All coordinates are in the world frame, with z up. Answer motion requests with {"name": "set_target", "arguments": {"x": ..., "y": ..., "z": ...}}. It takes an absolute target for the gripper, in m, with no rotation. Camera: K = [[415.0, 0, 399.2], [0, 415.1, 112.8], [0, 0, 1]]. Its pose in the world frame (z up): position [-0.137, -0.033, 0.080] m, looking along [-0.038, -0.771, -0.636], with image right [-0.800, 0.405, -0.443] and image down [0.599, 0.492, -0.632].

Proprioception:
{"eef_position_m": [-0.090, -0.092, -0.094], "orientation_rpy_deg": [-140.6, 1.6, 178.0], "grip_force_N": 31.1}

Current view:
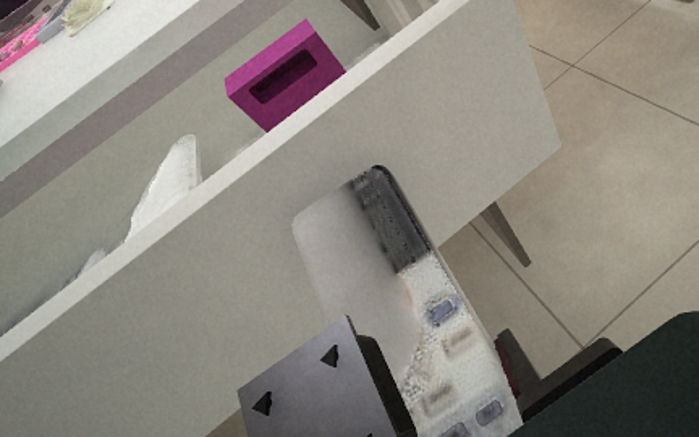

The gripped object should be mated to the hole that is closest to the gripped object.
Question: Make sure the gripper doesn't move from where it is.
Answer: {"name": "set_target", "arguments": {"x": -0.090, "y": -0.092, "z": -0.094}}
